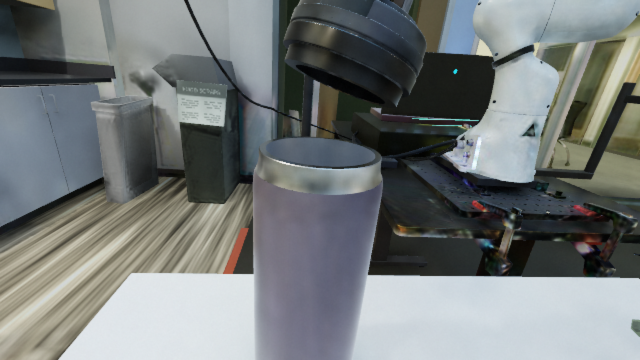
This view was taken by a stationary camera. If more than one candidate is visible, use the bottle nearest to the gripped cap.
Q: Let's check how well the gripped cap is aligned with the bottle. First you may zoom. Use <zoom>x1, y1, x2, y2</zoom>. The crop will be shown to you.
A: <zoom>170, 0, 460, 290</zoom>
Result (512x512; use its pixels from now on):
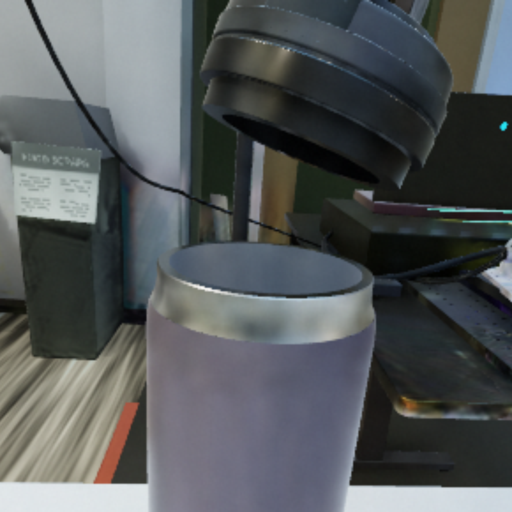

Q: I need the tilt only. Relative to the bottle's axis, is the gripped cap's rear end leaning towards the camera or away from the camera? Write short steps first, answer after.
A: If it were straight, the gripped cap would be seen about 89° from end-on
It's seen about 96° from end-on
Its rear end leans 96 - 89 = 7° away from the camera, so its bottom points towards the camera
Answer: Away

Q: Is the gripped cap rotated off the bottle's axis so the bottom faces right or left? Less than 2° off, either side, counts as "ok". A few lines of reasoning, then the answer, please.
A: Bottom at (301, 150)
30 mm back along its center line: (337, 58)
If it were straight, that would be at (311, 48)
The difference has a component of 27.8 px right
At about 3.19 px/mm, that's 27.8 / 3.19 = 8.7 mm
Its rear end leans asin(8.7 / 30) = 17° that way, so its bottom points left
Answer: Left

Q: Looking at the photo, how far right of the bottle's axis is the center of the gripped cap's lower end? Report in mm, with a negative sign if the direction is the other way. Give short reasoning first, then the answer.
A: Bottom at (301, 150), bottle at (266, 263)
Gap along the axis ≈ 39.9 mm
Pushed straight in, it lands at (289, 267)
Its miss has a component of 23.3 px right
Scale that way ≈ 2.74 px/mm
Offset = 23.3 / 2.74 = 8.5 mm
Answer: 8.5

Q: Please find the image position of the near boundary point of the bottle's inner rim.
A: (260, 293)

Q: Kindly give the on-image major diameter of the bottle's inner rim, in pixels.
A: 195 px

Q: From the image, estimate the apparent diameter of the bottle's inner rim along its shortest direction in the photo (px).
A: 49 px

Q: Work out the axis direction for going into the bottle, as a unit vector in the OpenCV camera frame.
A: [-0.08, 0.93, 0.35]

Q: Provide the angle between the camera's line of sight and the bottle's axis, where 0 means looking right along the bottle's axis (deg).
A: 76°

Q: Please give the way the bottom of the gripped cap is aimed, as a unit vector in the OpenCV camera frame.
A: [-0.37, 0.90, 0.23]

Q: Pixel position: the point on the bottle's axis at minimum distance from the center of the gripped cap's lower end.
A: (275, 148)

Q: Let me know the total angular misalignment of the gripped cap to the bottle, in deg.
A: 18°
